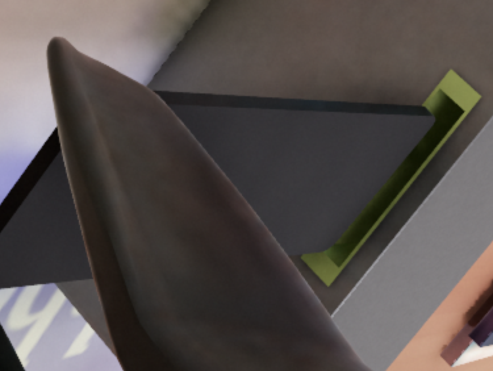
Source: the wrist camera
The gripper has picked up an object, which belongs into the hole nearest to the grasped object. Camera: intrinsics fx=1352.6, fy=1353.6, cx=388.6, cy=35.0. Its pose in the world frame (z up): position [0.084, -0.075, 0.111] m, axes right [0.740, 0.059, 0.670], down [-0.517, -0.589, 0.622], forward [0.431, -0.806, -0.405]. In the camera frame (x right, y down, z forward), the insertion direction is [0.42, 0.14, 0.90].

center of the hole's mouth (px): [389, 178]
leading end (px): [380, 179]
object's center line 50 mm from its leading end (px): [137, 188]
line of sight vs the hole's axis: 24.7°
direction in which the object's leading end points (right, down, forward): [0.51, 0.07, 0.86]
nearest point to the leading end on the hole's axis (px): [380, 177]
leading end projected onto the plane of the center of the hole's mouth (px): [388, 180]
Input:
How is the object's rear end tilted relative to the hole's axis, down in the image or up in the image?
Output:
down
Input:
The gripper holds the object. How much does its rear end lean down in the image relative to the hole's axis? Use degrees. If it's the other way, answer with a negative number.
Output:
4.1
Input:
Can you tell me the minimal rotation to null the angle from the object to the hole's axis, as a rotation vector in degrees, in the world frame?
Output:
[2, 1, -7]
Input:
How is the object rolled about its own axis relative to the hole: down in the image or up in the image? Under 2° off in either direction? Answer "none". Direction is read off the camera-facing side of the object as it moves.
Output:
down
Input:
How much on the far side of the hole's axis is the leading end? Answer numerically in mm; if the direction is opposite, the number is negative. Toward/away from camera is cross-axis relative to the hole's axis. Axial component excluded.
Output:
0
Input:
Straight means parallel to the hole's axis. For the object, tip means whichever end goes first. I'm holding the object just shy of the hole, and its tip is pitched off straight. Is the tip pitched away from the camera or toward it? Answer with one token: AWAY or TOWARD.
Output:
TOWARD
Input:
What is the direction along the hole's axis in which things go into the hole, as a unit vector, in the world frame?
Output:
[0.62, -0.78, 0.00]
